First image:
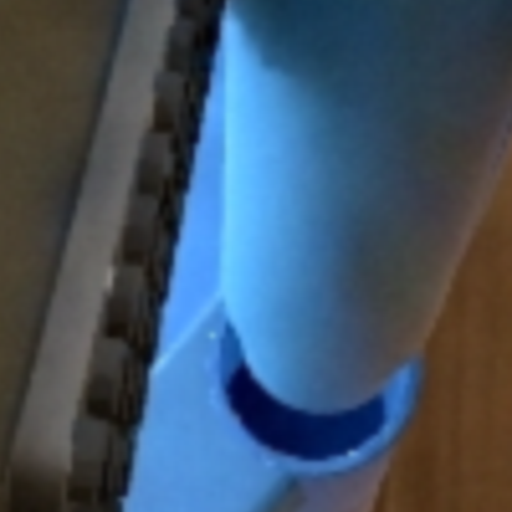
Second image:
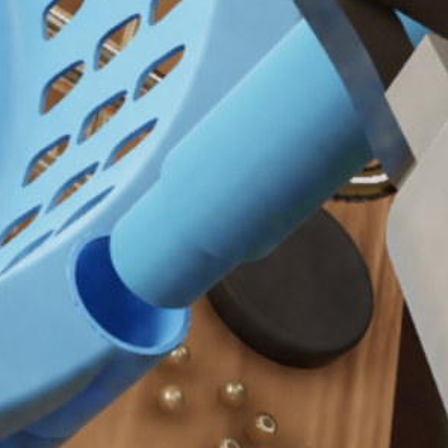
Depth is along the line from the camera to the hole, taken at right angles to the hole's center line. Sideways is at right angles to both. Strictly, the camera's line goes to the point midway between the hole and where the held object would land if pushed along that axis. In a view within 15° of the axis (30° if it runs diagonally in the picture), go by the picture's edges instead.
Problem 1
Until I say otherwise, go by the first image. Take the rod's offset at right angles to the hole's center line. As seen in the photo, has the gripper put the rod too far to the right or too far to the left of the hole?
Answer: It has put it too far to the right.
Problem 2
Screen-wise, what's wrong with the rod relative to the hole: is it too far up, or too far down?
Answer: It's too far up on the screen.
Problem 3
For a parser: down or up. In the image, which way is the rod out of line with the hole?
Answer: up
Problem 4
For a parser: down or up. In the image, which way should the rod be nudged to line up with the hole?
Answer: down
